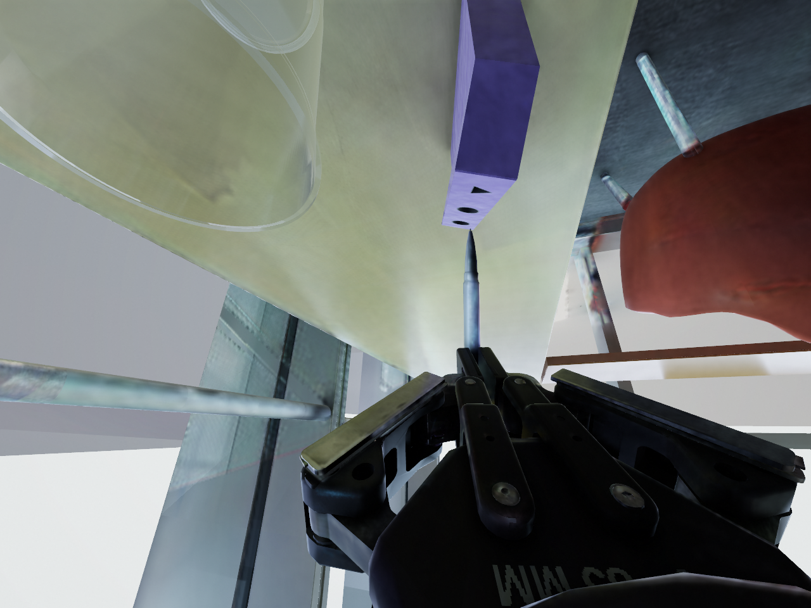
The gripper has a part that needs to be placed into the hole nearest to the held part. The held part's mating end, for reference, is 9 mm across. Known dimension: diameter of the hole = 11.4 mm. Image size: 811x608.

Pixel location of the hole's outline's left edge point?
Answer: [457, 208]
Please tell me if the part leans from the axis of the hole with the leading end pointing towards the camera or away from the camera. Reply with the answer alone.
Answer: Away
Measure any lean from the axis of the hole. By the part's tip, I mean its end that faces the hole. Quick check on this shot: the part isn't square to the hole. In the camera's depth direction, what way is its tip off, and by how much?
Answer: Away from the camera, 3°
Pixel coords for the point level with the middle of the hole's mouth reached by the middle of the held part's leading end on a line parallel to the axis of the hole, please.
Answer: [473, 209]
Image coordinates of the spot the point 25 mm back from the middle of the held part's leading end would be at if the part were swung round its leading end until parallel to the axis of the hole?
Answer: [462, 272]
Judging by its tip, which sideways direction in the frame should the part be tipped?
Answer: Right
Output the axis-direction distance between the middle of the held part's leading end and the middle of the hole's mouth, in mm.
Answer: 10.5
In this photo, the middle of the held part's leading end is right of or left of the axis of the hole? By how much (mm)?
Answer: 3.3 mm right
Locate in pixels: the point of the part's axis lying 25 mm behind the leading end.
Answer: [470, 273]
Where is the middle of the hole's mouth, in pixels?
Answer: [467, 210]
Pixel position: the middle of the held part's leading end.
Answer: [470, 228]
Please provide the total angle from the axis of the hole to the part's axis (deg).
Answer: 12
